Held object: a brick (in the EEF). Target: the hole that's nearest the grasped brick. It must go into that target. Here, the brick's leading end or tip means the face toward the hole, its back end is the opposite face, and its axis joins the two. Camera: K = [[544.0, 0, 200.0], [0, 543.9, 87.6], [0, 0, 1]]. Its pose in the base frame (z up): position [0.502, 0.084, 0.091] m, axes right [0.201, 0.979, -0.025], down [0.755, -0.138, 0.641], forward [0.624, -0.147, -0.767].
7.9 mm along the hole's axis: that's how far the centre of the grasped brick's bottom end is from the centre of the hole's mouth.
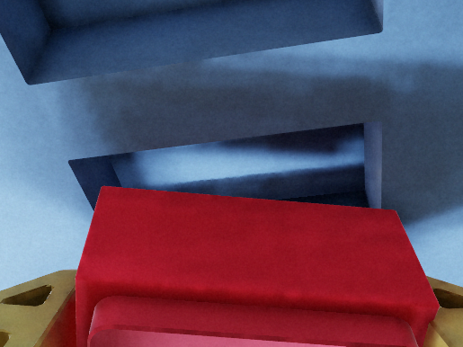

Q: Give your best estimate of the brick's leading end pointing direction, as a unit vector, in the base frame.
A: [0.21, -0.05, -0.98]

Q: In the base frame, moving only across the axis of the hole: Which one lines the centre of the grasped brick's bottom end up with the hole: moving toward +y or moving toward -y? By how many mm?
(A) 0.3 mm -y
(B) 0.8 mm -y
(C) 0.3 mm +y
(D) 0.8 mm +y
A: D

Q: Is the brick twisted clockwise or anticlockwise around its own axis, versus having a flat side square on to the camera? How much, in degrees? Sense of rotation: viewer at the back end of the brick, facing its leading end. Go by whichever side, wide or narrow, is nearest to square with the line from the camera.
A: Clockwise, 10°

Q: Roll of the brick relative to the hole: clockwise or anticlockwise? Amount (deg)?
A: Clockwise, 17°

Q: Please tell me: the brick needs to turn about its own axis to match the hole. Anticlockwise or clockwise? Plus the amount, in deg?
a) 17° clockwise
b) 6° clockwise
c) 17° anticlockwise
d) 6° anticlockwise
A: c

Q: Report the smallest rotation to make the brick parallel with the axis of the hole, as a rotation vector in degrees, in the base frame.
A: [3, 12, 0]

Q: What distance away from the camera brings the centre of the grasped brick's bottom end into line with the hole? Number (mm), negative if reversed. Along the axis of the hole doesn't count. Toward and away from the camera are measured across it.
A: -6.7

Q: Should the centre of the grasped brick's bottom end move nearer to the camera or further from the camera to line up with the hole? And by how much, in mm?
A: Nearer, 6.7 mm

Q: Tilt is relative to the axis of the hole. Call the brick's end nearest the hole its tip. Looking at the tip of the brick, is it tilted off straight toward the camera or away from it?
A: Away

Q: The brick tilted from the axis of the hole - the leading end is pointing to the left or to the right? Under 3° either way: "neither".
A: neither

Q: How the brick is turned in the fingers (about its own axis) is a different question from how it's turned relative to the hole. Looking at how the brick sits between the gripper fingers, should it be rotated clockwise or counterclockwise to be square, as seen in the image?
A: Counterclockwise

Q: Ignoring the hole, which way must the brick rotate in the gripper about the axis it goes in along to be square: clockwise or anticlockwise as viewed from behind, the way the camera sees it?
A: anticlockwise

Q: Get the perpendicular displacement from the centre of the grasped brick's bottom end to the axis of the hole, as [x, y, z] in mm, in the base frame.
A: [-6.7, 0.8, 0.0]

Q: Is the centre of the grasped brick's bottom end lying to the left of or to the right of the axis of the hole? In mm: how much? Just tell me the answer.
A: Right, 0.2 mm

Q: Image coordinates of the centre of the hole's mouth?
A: (235, 208)

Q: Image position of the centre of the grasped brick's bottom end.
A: (237, 269)

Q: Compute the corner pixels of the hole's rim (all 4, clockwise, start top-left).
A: (66, 160), (382, 120), (380, 249), (126, 273)

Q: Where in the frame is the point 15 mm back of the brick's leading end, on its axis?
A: (242, 345)

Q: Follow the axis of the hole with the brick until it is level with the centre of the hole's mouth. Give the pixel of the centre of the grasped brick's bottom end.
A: (236, 231)
